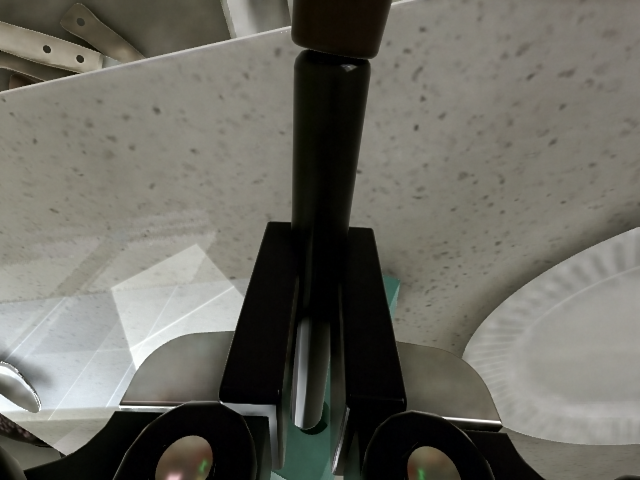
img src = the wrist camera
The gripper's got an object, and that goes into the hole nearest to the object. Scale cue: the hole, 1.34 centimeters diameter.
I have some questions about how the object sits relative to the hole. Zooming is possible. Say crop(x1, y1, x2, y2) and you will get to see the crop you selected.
crop(220, 290, 410, 480)
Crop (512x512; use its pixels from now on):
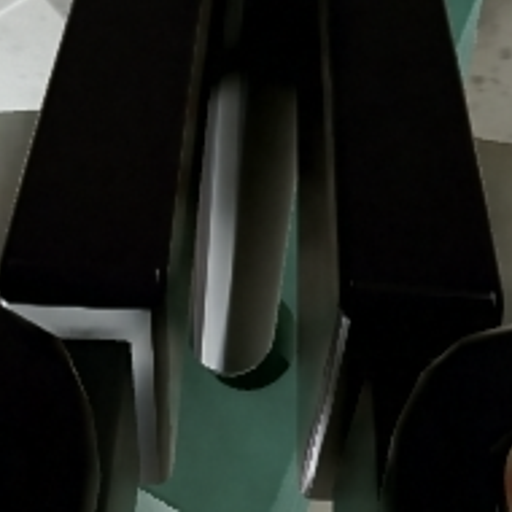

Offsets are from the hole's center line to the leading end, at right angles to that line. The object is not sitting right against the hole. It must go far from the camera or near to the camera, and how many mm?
Far from the camera, by 6 mm.

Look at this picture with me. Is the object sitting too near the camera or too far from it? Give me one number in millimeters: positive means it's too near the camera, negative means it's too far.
+6 mm

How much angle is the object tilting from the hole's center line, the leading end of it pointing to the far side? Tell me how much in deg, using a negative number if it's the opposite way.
1

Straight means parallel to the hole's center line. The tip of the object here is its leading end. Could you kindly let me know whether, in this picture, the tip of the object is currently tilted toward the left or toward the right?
The tip is tilted toward the left.

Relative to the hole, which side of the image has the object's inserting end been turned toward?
Left
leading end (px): [229, 334]
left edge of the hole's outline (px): [198, 341]
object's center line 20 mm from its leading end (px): [235, 245]
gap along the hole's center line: 14 mm
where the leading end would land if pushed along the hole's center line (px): [233, 385]
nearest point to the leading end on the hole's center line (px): [246, 283]
